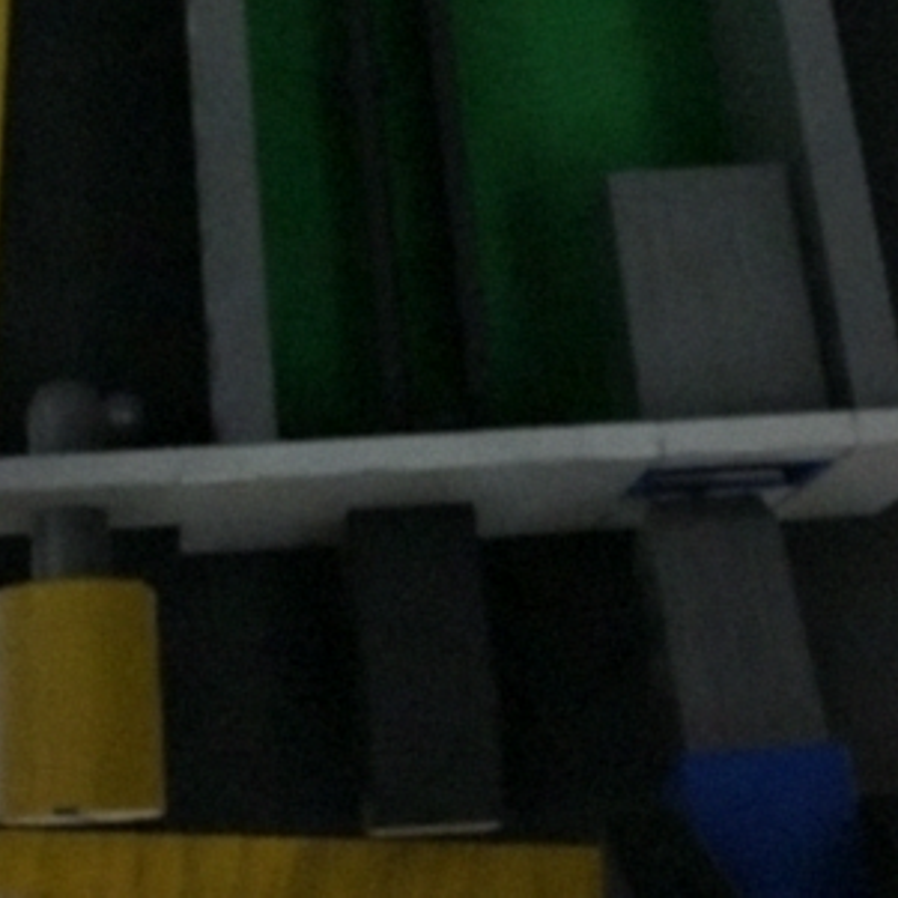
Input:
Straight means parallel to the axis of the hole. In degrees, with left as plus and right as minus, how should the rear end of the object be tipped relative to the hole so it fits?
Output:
+2°

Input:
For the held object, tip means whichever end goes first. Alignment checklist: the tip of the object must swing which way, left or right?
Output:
right

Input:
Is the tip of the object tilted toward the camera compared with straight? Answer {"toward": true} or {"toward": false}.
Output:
{"toward": false}

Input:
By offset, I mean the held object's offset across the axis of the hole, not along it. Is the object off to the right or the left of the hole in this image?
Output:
The left

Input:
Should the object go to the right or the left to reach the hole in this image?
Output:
The right

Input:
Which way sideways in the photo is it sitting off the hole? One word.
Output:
left
